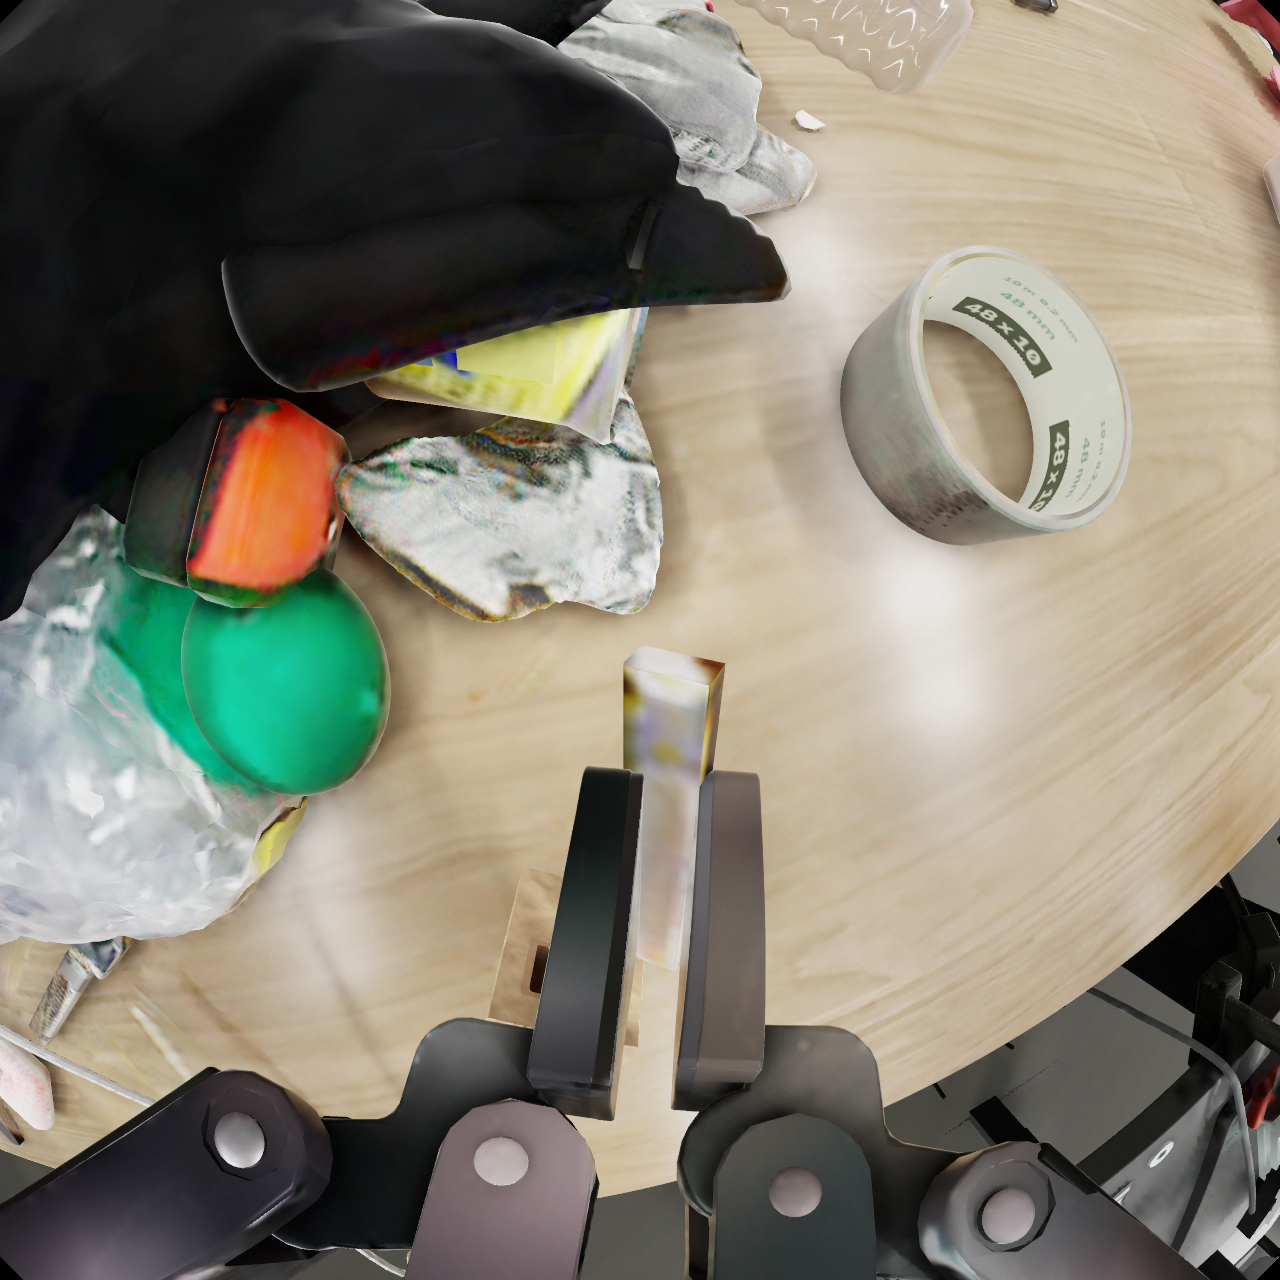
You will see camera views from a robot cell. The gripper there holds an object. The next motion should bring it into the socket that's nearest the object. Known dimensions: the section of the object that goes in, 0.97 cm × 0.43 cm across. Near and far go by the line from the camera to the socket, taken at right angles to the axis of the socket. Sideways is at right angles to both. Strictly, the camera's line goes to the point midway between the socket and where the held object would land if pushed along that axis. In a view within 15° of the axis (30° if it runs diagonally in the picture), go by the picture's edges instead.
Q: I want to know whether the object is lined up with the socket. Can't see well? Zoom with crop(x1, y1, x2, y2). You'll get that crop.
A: crop(450, 780, 820, 1150)
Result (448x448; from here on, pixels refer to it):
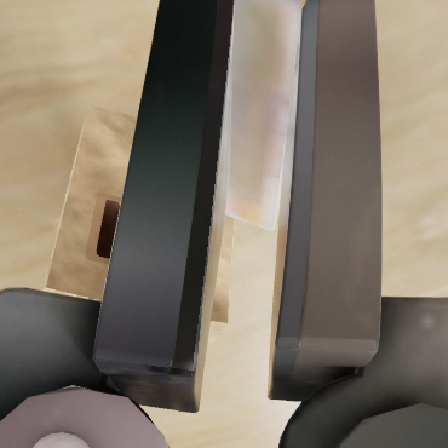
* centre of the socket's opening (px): [151, 238]
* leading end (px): [247, 211]
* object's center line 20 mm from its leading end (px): [252, 127]
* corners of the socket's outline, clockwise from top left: [106, 199], [205, 220], [199, 276], [95, 255]
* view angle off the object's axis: 30 degrees
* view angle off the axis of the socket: 28 degrees
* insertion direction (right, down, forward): [-0.26, 0.82, 0.50]
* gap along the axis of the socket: 13.3 mm
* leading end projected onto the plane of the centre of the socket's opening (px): [222, 251]
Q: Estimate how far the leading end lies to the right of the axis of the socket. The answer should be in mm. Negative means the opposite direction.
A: +10.1
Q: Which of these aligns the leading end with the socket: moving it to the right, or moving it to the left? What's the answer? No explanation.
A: left
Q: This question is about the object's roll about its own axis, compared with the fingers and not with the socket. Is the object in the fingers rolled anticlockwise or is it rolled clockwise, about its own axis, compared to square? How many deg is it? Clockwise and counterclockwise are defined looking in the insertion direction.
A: 22 degrees clockwise
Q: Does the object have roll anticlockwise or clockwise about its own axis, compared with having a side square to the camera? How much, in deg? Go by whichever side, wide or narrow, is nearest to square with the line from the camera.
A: 23 degrees clockwise
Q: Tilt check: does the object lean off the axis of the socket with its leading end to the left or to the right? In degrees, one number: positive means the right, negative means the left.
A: +14
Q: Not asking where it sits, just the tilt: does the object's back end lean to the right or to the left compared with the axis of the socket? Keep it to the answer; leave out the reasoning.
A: left
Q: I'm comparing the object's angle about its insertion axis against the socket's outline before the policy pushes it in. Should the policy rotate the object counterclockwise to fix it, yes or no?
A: Yes.
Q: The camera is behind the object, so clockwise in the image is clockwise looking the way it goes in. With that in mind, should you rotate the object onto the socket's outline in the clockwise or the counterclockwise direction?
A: Rotate it in the counterclockwise direction.
